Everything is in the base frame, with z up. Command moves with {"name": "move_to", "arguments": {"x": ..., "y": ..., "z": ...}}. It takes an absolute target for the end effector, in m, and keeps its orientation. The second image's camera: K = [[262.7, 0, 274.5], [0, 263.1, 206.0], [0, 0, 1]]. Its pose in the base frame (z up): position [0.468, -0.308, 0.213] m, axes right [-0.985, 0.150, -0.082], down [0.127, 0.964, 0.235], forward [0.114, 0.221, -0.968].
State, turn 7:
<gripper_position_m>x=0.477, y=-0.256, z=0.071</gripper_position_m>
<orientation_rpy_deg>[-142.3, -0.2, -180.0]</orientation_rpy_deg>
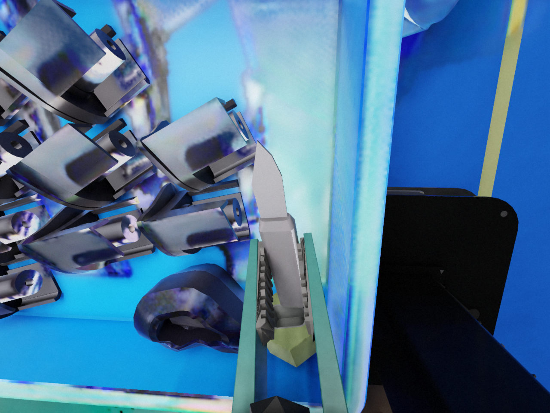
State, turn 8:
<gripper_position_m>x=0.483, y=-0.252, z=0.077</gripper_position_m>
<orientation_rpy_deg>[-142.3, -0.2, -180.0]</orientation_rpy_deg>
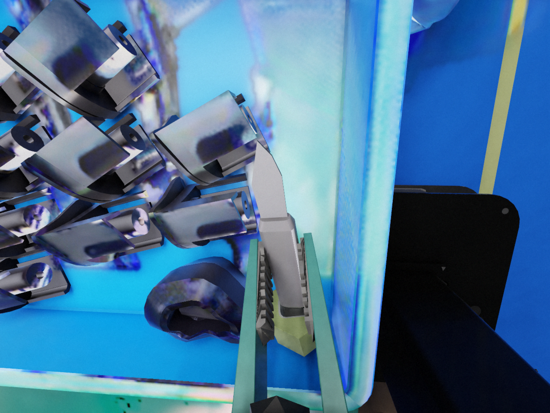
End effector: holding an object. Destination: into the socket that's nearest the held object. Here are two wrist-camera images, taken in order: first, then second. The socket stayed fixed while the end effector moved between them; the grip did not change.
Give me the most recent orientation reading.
[-142.3, -0.2, -180.0]
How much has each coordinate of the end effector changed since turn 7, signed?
x=0.006, y=0.004, z=0.006
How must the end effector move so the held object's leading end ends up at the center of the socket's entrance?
{"name": "move_to", "arguments": {"x": 0.483, "y": -0.249, "z": 0.075}}
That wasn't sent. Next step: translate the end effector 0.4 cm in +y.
{"name": "move_to", "arguments": {"x": 0.483, "y": -0.248, "z": 0.077}}
